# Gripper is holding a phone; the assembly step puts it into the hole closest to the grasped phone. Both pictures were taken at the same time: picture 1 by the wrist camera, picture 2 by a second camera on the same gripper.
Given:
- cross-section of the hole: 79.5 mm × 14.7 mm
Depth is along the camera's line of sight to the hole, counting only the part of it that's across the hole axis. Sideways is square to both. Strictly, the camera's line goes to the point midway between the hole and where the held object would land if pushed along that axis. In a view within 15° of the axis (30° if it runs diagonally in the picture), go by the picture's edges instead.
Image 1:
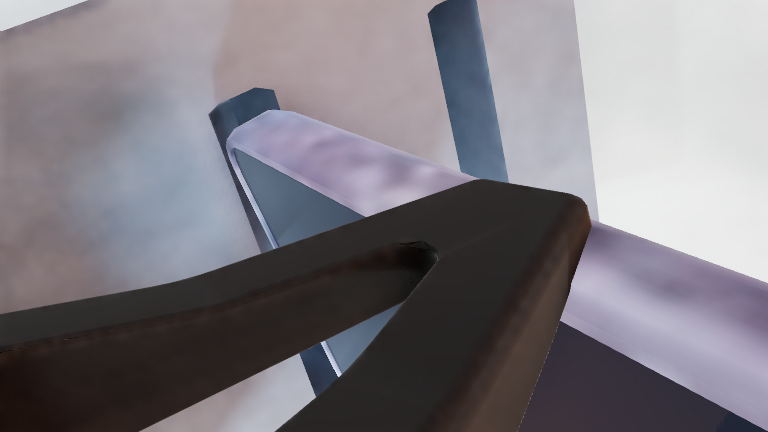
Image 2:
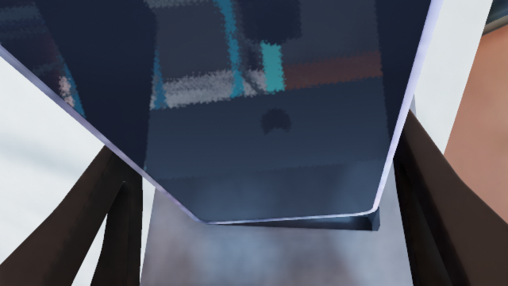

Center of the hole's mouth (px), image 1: (297, 259)
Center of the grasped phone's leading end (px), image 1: (315, 274)
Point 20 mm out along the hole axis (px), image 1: (346, 291)
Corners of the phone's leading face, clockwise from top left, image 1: (222, 149), (274, 119), (390, 373), (350, 403)
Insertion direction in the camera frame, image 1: [-0.58, -0.28, 0.77]
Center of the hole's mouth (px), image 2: (290, 212)
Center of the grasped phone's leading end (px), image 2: (285, 207)
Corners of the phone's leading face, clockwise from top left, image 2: (210, 199), (362, 189), (365, 215), (209, 225)
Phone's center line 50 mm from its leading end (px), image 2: (271, 170)
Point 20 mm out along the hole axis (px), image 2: (289, 197)
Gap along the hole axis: 11.7 mm
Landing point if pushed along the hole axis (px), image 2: (286, 215)
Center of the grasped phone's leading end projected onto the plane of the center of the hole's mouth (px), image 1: (288, 256)
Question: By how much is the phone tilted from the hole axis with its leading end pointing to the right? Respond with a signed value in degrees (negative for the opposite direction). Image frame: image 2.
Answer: 4
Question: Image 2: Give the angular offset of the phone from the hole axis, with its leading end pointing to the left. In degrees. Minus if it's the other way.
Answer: -4
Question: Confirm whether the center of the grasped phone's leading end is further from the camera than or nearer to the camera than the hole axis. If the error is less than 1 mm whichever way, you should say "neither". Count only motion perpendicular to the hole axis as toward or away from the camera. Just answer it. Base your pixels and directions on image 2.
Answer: Nearer
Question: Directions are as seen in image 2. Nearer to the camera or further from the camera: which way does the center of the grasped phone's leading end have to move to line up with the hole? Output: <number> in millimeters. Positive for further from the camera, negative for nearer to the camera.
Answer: 1.4
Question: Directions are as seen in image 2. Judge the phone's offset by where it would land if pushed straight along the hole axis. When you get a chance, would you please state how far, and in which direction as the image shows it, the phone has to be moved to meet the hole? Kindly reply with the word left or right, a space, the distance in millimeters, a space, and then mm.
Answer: right 2.2 mm
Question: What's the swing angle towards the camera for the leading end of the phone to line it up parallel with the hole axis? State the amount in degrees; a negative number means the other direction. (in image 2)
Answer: 3
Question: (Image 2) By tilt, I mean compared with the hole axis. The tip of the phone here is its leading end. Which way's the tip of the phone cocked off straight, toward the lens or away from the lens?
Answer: Away
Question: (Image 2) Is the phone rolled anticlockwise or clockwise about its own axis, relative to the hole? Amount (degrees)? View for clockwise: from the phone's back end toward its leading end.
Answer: Anticlockwise, 5°
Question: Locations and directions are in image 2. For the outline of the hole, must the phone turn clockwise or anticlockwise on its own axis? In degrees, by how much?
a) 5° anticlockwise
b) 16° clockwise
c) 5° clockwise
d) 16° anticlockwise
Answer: c
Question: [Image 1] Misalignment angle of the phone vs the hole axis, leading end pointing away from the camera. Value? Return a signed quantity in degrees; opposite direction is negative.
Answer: 5
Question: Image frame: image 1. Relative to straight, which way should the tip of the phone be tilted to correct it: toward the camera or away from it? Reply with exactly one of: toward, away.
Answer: toward
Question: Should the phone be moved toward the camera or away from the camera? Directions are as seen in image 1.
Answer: away from the camera
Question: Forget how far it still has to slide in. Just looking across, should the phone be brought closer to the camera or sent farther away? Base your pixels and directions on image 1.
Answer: farther away
